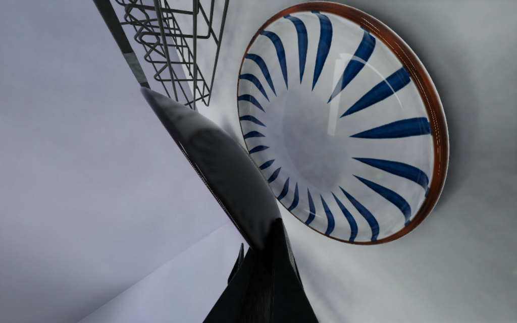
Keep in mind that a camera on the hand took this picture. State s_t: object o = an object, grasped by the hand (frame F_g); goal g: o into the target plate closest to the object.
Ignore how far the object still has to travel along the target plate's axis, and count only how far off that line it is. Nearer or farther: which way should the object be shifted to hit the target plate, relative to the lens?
Nearer
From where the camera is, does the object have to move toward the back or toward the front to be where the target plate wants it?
front
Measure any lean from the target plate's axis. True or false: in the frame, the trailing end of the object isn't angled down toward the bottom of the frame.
False
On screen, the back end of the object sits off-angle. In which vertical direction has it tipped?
Down
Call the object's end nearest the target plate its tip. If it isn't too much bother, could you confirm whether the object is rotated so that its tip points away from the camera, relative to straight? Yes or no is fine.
No
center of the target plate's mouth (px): [287, 149]
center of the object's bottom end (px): [244, 172]
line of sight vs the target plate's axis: 55°
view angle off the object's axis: 77°
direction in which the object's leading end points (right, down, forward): [0.77, -0.55, 0.33]
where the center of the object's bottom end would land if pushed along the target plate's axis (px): [272, 157]
